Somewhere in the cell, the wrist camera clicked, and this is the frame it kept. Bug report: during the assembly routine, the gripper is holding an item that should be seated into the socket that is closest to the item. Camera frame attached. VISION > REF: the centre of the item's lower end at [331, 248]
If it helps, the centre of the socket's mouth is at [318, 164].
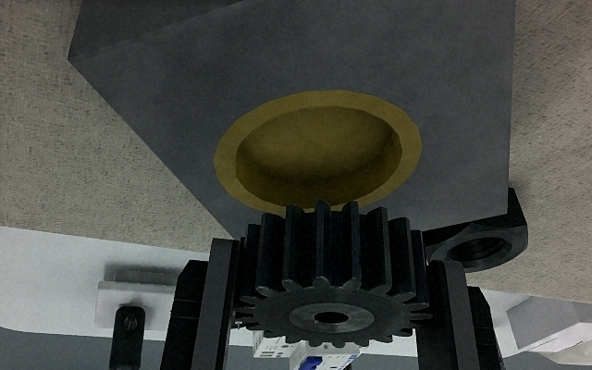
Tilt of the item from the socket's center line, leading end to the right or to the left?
Right
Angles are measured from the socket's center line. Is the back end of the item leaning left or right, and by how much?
Left, 6.4°
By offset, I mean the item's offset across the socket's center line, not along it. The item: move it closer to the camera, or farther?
Closer
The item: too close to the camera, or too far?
Too far
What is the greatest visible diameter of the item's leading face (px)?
182 px
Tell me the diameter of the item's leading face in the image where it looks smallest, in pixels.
85 px
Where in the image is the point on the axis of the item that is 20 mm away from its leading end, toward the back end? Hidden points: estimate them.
[331, 318]
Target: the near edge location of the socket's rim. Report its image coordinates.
[310, 106]
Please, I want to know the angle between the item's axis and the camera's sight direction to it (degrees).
62.7°
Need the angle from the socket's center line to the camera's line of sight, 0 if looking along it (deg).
53.6°
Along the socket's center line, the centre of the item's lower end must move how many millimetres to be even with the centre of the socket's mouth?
27.6 mm
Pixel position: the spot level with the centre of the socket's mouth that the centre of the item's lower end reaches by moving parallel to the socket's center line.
[321, 168]
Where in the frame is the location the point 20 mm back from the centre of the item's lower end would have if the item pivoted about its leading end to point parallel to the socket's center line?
[339, 318]
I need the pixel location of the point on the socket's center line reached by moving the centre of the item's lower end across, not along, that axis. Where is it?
[327, 244]
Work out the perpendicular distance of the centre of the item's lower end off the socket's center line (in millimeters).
2.4 mm
